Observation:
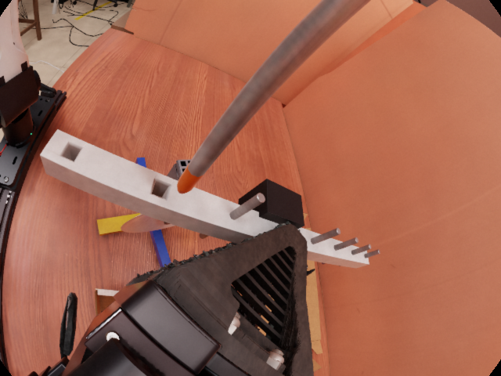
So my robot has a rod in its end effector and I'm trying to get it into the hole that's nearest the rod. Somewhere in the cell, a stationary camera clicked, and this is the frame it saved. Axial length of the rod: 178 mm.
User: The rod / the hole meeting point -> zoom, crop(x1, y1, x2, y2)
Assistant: crop(120, 130, 230, 240)
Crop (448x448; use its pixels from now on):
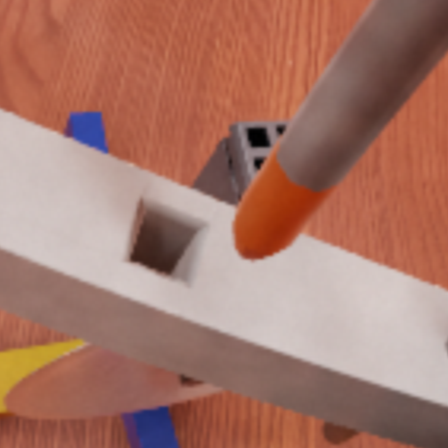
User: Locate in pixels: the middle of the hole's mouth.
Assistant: [166, 241]
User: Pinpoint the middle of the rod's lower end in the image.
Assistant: [248, 247]
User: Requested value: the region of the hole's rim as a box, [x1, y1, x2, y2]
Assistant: [127, 203, 203, 281]
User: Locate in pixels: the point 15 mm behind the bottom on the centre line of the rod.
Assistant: [316, 151]
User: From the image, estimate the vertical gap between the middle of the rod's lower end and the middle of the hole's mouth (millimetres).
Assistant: 12.6
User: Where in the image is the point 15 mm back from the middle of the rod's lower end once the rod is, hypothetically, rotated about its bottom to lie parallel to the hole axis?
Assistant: [319, 157]
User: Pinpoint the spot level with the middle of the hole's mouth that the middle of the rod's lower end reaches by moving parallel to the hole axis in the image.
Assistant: [206, 303]
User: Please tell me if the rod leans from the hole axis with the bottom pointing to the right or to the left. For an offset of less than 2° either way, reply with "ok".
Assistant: ok
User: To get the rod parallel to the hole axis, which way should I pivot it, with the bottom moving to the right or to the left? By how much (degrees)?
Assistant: 1° left
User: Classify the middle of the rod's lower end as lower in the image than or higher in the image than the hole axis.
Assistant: Lower
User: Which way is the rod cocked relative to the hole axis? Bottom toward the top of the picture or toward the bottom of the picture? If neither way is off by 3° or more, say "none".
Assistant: none
